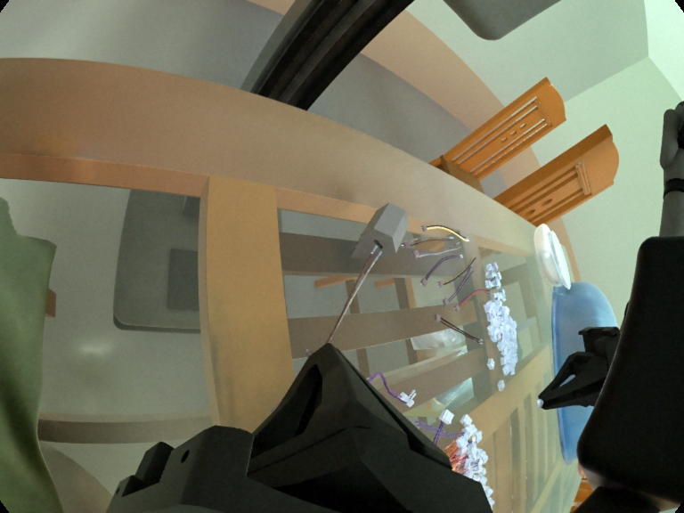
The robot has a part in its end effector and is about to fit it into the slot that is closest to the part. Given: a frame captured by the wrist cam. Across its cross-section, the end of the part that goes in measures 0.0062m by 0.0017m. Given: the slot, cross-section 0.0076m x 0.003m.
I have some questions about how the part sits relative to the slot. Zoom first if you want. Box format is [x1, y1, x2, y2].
[320, 200, 420, 300]
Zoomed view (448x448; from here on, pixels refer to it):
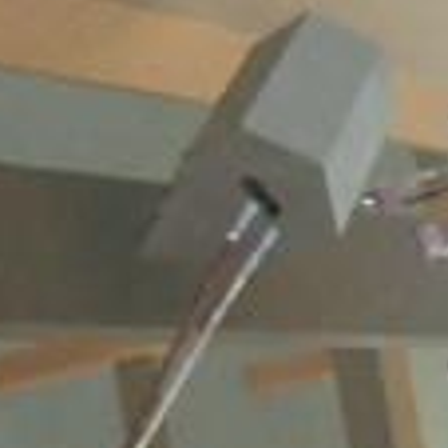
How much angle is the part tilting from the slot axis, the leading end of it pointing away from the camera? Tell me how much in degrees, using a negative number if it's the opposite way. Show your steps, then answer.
If it were straight, the part would be seen about 46° from end-on
It's seen about 52° from end-on
Its rear end leans 52 - 46 = 6° away from the camera, so its leading end points towards the camera
Final answer: -6
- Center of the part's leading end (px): [263, 215]
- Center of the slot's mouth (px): [260, 196]
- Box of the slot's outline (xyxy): [239, 175, 281, 217]
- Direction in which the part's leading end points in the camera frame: [0.46, -0.71, 0.54]
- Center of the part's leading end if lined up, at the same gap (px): [253, 209]
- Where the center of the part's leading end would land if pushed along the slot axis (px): [270, 202]
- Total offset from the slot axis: 1.6 mm
